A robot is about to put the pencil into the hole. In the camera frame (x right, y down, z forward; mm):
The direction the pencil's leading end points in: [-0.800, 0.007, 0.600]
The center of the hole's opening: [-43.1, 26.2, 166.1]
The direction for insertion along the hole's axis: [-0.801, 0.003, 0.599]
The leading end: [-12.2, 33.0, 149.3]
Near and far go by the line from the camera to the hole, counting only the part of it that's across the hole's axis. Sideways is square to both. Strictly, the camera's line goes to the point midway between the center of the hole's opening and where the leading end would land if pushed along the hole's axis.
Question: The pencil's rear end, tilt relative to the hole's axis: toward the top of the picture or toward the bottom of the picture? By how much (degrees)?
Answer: 0°

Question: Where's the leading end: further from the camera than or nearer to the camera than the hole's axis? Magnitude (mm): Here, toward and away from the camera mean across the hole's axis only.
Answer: further, 6.6 mm

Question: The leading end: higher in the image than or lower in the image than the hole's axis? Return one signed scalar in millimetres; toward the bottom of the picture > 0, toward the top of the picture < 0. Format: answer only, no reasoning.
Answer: 5.5
